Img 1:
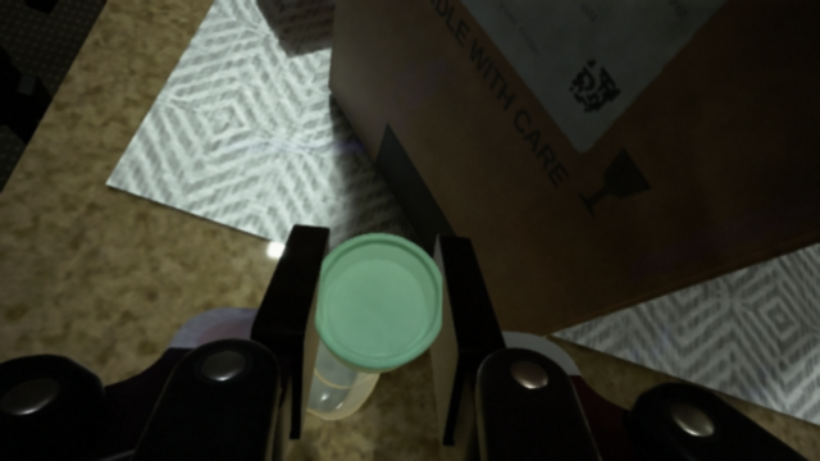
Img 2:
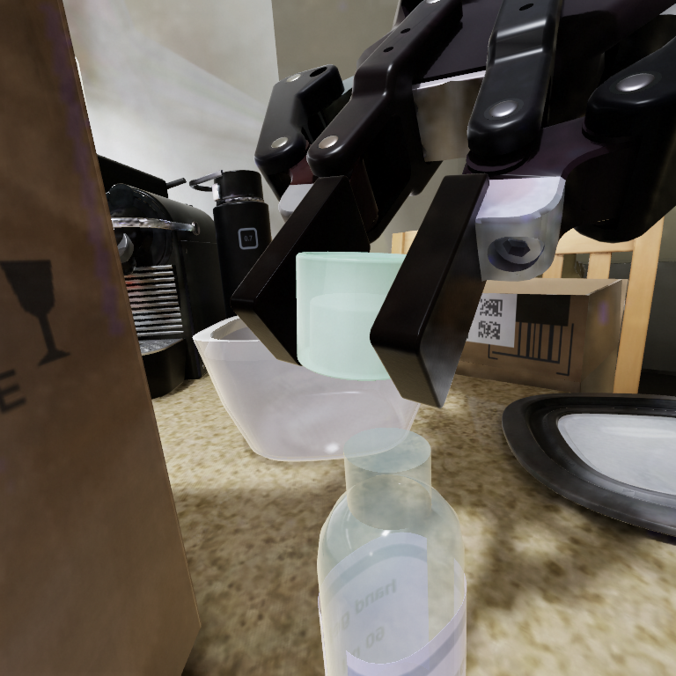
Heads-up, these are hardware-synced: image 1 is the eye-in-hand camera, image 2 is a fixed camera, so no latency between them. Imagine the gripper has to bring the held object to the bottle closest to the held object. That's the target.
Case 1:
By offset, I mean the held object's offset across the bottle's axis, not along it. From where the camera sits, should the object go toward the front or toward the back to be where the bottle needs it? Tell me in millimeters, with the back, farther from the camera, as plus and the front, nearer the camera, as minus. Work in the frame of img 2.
+2.7 mm

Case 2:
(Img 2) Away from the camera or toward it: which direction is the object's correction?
Away from the camera.

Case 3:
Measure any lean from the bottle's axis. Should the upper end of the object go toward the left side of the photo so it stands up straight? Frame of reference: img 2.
Yes

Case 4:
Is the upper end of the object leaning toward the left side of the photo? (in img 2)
No

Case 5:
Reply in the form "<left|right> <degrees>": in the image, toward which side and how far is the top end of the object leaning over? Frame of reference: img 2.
right 6

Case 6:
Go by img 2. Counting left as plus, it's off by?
4.9 mm

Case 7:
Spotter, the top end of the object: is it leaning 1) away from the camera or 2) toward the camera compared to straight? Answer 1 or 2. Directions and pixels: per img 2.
2

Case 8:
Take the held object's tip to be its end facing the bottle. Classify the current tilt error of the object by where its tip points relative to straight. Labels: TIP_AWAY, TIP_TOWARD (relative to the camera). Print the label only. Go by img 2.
TIP_AWAY
